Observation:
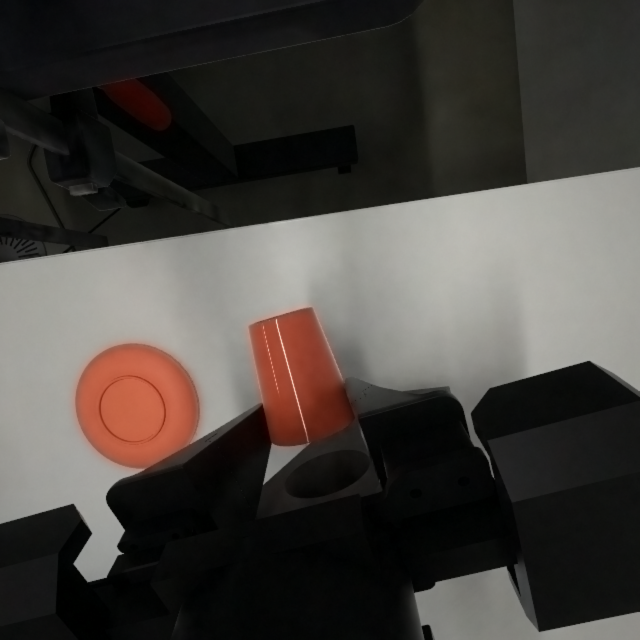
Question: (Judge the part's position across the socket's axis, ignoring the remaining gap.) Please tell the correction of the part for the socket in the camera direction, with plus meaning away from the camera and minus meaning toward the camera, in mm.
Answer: +2.4 mm
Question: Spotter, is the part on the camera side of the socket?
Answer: Yes
